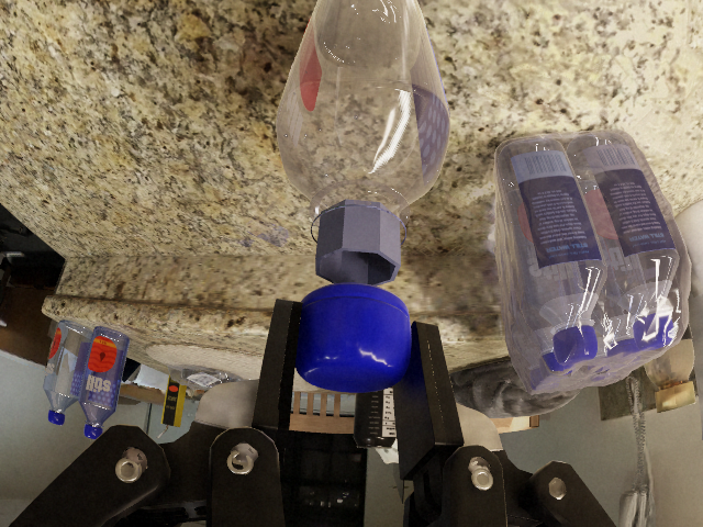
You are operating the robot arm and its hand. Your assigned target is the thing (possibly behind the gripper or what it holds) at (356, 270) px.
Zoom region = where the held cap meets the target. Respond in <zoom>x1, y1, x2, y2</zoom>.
<zoom>280, 220, 470, 410</zoom>
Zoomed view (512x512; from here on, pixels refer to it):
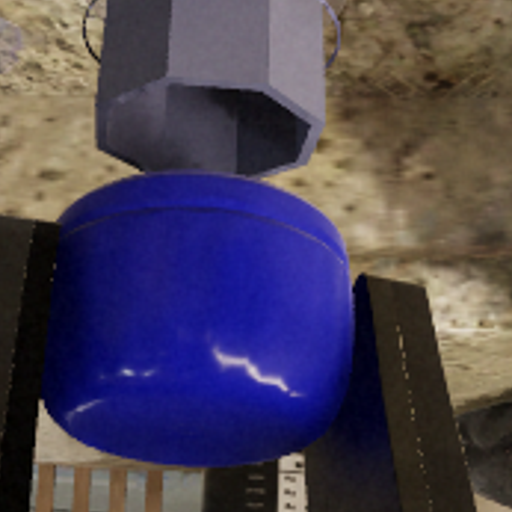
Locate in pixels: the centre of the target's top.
(206, 137)
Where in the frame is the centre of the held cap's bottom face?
(197, 247)
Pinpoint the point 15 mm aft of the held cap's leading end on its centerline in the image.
(190, 380)
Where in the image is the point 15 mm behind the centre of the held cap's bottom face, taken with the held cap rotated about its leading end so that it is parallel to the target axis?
(190, 386)
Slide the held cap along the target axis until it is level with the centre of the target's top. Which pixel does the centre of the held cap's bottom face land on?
(203, 136)
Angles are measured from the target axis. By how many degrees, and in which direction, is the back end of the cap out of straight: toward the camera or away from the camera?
9°, toward the camera
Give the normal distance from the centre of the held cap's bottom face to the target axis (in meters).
0.0003
